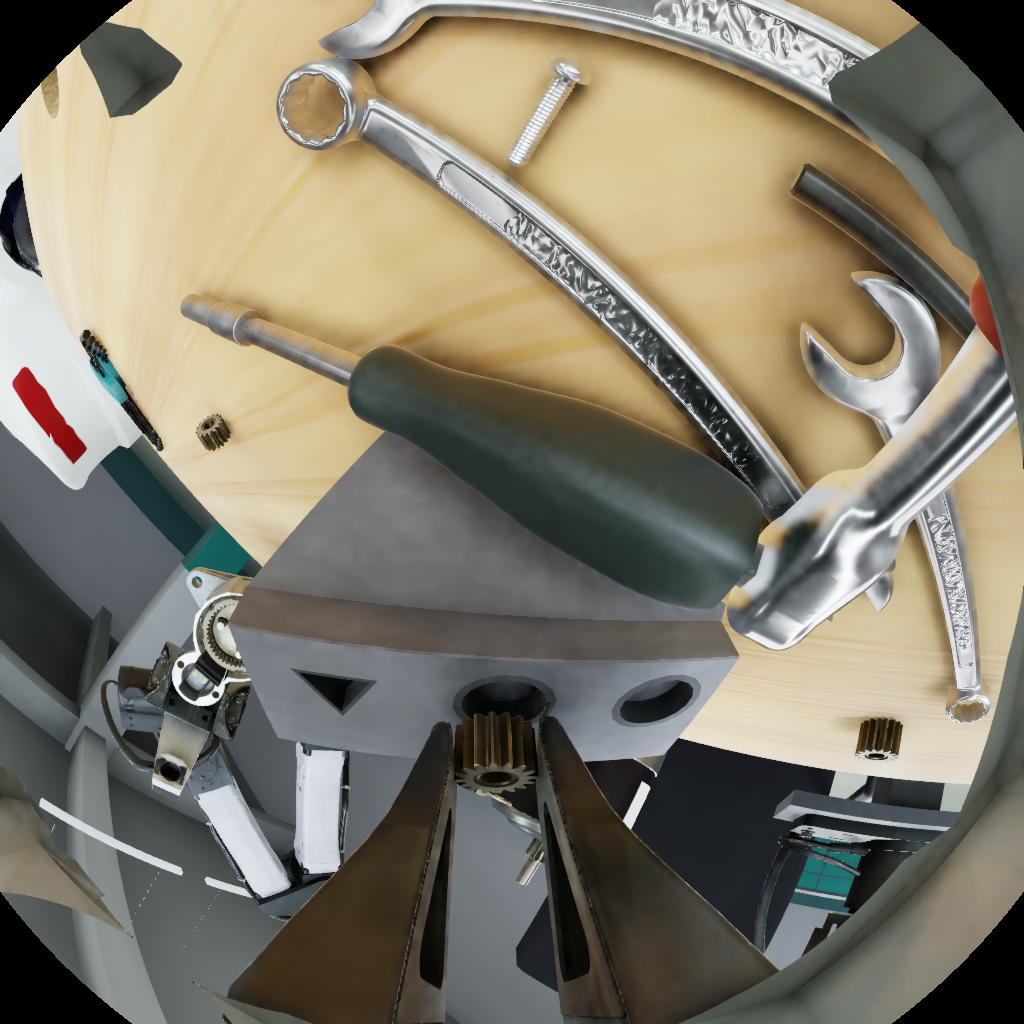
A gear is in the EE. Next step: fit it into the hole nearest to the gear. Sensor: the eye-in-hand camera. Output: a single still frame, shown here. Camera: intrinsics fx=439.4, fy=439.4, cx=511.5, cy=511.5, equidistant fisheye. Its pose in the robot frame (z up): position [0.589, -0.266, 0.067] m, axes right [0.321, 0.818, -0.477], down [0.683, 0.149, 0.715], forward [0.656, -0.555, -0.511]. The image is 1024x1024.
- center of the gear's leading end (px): (494, 730)
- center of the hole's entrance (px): (504, 705)
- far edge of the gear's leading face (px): (495, 747)
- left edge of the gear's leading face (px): (454, 731)
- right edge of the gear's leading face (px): (534, 728)
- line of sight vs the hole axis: 57 degrees
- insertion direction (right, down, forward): [-0.06, -0.53, 0.85]
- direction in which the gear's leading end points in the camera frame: [-0.05, -0.54, 0.84]
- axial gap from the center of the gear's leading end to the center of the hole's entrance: 5.9 mm
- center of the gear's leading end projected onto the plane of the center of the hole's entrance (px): (493, 709)
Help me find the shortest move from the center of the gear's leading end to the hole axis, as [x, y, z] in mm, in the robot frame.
[-0.9, 2.4, -2.0]
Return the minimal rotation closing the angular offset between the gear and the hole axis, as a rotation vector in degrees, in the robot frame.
[-1, 0, 0]
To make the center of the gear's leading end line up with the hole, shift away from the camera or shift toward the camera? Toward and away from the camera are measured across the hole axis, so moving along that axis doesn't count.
toward
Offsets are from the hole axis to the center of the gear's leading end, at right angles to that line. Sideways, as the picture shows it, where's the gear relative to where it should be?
Too far left
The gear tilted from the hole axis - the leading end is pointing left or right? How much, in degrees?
1 degree right
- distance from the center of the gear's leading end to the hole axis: 3.2 mm
